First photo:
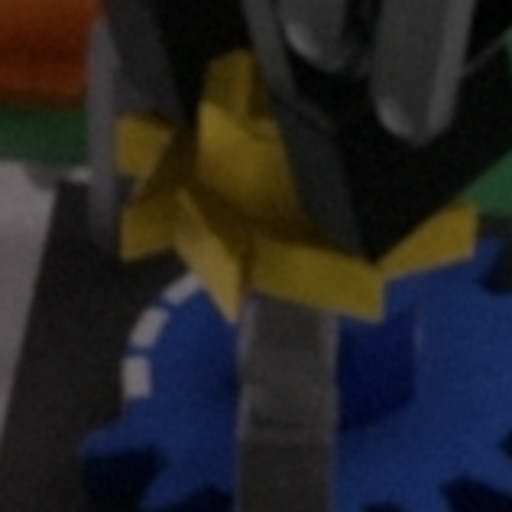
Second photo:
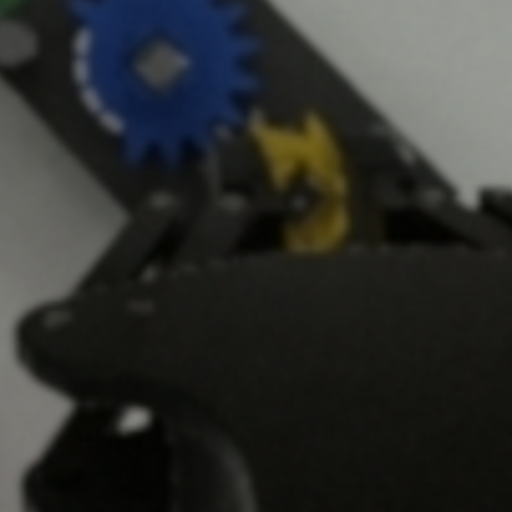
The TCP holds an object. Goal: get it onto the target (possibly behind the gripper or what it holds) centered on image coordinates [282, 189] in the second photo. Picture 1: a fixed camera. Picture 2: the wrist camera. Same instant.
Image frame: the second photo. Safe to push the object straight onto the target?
No. Swing the object's rear end 4 deg toward the bottom of the picture, pivoting on its leading end. Then push it straight on.
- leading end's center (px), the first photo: (293, 215)
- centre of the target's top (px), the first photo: (287, 317)
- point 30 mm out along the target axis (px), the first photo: (290, 43)
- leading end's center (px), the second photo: (292, 196)
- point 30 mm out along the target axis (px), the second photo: (309, 215)
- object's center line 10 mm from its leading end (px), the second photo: (300, 201)
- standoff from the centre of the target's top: 11 mm
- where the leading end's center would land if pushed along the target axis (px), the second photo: (282, 187)
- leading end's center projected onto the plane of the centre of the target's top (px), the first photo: (292, 316)
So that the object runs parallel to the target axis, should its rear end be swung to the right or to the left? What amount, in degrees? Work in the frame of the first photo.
2 deg left
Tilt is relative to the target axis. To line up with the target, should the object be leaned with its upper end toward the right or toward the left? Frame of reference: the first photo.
Its upper end should be leaned toward the left.
